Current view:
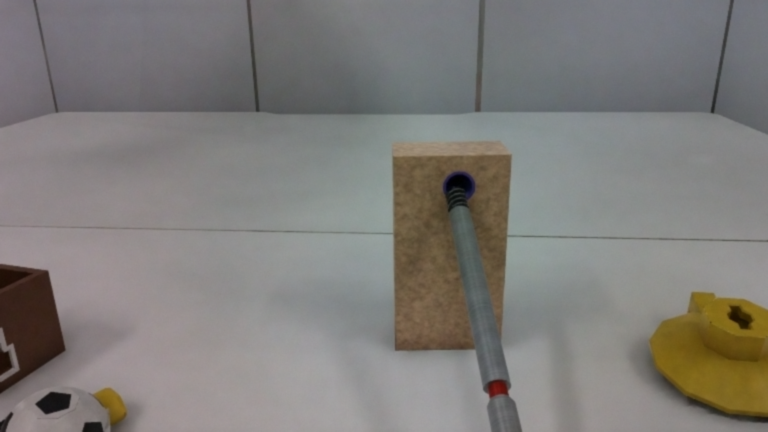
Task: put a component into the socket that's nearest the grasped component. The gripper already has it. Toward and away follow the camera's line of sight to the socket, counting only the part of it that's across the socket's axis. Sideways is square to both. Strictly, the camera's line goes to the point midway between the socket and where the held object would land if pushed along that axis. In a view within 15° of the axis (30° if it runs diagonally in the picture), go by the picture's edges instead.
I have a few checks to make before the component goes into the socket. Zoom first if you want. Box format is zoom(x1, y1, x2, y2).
zoom(400, 140, 500, 240)
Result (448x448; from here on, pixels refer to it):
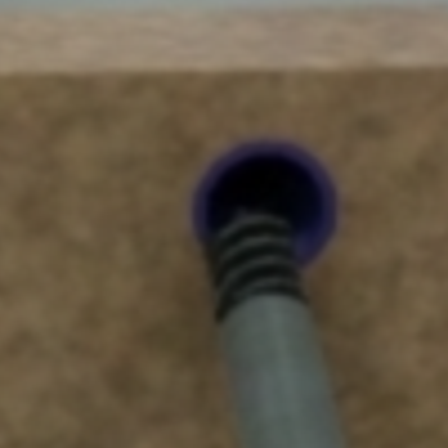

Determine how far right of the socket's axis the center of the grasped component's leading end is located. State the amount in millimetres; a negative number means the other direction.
-3

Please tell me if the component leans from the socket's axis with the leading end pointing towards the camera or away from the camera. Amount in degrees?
Towards, 22°

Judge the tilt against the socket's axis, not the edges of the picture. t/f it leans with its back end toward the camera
false

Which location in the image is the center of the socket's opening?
(265, 211)

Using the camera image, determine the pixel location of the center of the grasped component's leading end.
(245, 230)

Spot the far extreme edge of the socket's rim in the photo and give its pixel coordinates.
(286, 263)

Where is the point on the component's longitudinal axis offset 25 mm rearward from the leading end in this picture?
(277, 380)

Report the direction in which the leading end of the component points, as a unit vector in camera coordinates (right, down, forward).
[-0.05, -0.66, 0.75]

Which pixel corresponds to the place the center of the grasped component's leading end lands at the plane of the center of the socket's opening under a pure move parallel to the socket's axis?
(240, 218)
